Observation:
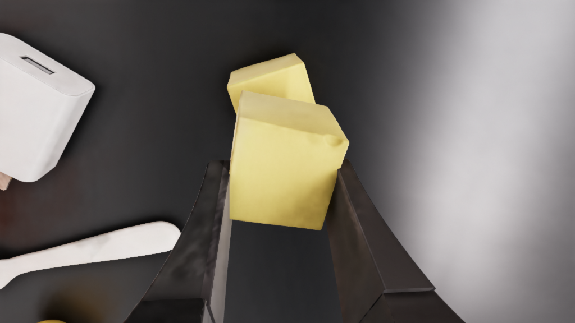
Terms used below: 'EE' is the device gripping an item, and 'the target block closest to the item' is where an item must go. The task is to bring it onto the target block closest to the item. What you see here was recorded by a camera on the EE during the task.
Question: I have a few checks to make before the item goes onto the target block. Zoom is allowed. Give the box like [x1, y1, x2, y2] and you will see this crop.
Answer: [140, 10, 370, 240]
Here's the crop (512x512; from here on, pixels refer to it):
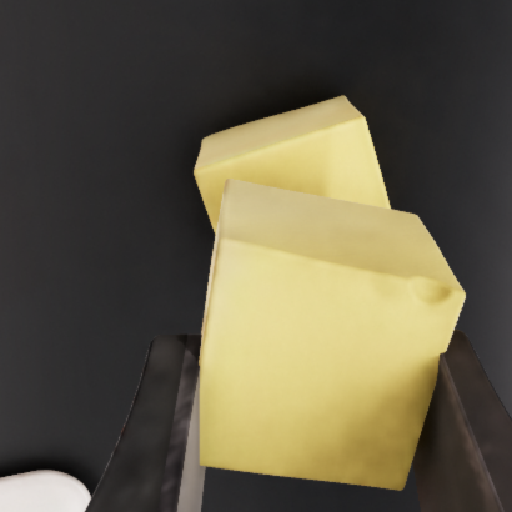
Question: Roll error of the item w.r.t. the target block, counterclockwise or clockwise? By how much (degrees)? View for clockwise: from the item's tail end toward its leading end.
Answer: clockwise, 27 degrees
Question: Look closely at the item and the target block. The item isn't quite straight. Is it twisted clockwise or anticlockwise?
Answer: clockwise
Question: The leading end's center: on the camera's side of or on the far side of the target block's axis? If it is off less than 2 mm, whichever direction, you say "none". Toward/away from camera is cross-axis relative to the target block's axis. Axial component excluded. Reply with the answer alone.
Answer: far side
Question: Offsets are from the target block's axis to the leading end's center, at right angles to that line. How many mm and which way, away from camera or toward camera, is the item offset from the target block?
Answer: 6 mm away from the camera.
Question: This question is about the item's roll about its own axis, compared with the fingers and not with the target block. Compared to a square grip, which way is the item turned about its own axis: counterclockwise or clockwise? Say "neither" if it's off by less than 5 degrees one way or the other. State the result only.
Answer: clockwise
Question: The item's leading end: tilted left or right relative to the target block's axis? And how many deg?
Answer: 0 degrees
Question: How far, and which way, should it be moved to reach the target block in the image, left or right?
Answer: 1 mm right
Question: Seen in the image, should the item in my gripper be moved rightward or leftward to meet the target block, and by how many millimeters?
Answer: Rightward, 1 mm
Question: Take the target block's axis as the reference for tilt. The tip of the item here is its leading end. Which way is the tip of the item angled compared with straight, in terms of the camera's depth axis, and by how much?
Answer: Toward the camera, 3°
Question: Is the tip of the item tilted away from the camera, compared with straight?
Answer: No
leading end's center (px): (305, 288)
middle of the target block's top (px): (304, 228)
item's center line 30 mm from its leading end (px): (317, 366)
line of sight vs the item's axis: 22 degrees
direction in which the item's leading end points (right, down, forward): [-0.08, -0.43, 0.90]
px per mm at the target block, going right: 5.1
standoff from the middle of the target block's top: 16 mm
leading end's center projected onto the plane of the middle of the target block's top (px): (301, 260)
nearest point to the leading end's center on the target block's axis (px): (308, 252)
